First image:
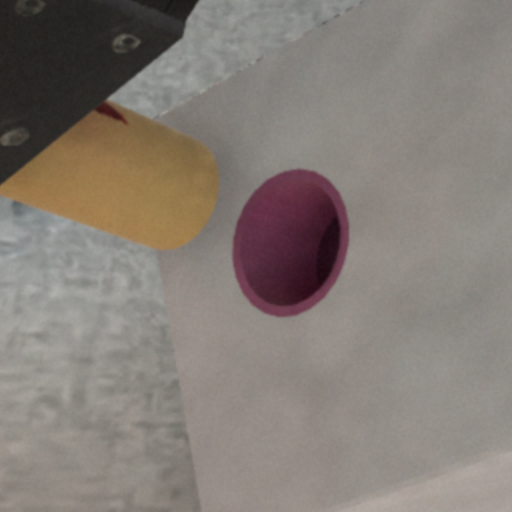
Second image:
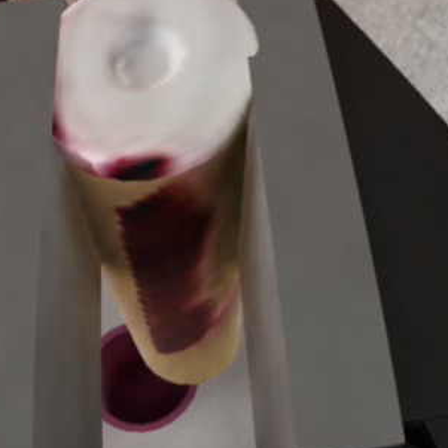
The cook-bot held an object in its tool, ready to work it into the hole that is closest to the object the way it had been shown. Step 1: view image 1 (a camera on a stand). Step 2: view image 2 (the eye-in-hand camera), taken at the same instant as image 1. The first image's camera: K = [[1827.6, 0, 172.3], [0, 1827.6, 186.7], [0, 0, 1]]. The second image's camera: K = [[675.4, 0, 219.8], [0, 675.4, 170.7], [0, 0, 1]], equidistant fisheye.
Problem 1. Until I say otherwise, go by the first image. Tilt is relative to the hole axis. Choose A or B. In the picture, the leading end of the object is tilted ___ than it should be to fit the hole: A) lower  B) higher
A

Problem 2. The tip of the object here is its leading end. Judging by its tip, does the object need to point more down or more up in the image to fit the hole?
up

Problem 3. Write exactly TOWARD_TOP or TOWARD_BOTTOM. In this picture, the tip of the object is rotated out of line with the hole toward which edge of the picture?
TOWARD_BOTTOM

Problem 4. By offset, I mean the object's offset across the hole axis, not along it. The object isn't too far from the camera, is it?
Yes, it is.

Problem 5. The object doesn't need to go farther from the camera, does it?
No, it doesn't.

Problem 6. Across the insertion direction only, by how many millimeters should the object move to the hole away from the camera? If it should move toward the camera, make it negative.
-9.8 mm

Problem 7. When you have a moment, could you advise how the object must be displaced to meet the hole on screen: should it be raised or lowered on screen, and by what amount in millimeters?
Lowered, 3.0 mm

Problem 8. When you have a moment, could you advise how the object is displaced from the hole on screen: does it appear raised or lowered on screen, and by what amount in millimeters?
Raised, 3.0 mm

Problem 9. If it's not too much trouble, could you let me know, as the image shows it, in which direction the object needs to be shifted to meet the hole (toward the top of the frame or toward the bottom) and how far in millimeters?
Toward the bottom of the frame, 3.0 mm
